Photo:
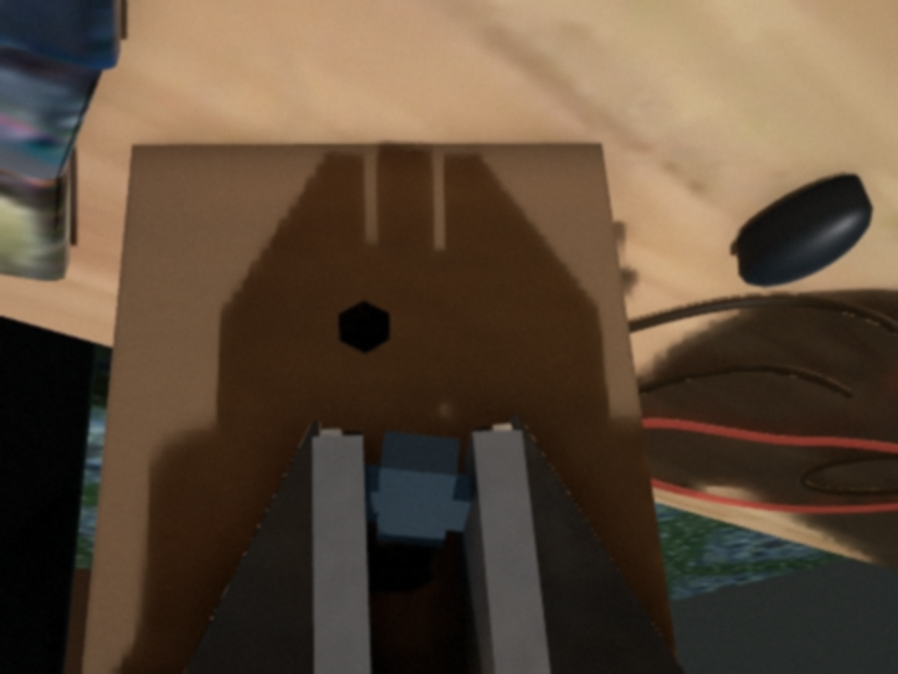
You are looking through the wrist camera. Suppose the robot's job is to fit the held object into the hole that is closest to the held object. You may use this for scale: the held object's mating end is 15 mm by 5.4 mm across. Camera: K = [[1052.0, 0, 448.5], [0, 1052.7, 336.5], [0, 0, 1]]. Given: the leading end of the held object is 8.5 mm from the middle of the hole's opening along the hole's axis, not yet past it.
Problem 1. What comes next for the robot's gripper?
Tilt the held object's rear end 5° toward the bottom of the picture, pivoting on its leading end. Roll it 8° anticlockwise, as seen from its rear end. Move the held object 5.7 mm to the left and 2.6 mm toward the bottom of the picture. Then guide it straight in.

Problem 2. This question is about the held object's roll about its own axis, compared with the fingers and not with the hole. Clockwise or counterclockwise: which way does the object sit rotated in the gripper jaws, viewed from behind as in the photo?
Clockwise

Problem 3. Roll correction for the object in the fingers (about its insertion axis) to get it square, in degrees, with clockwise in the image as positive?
-9°
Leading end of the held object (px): (411, 526)
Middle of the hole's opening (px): (369, 559)
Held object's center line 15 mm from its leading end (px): (417, 480)
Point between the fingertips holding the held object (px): (413, 485)
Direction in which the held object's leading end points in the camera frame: [-0.07, 0.53, 0.85]
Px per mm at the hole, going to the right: 7.0
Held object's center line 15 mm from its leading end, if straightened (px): (416, 491)
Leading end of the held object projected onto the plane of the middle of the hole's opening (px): (409, 542)
